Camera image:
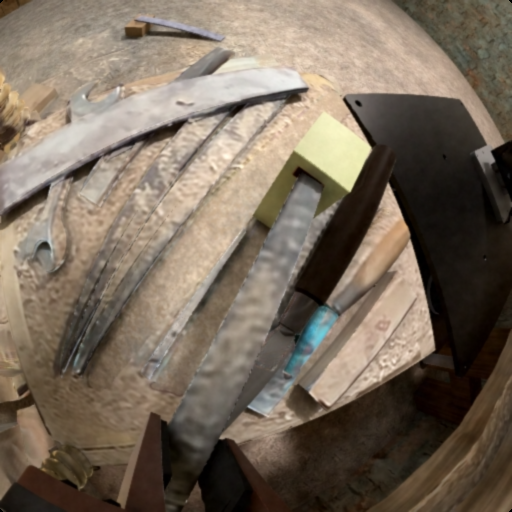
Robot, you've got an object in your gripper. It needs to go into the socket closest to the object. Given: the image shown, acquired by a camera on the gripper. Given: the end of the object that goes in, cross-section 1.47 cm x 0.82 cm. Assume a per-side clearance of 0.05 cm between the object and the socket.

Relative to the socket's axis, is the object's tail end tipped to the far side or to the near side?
near side
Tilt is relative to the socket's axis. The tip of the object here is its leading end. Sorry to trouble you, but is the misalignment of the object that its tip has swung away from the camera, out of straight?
Yes
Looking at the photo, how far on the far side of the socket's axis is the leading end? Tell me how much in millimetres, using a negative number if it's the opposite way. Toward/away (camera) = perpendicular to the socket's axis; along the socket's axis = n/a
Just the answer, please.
0
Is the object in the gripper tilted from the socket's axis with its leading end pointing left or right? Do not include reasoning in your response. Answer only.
left
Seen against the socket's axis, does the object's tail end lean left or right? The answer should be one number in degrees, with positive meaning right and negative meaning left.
7
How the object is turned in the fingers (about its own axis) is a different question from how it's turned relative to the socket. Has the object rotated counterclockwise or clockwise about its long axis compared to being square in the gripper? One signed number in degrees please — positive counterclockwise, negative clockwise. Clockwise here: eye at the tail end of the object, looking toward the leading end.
10
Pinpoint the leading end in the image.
[310, 181]
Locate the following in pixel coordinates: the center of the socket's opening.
[307, 179]
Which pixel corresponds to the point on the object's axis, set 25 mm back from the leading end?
[293, 220]
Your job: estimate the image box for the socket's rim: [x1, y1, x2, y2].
[292, 166, 324, 192]
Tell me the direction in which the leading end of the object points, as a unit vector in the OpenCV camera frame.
[0.41, -0.86, 0.31]
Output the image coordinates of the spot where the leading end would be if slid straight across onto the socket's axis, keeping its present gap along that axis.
[307, 180]
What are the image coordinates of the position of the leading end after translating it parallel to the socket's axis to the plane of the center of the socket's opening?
[310, 181]
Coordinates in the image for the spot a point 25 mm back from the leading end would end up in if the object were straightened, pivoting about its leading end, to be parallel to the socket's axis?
[286, 218]
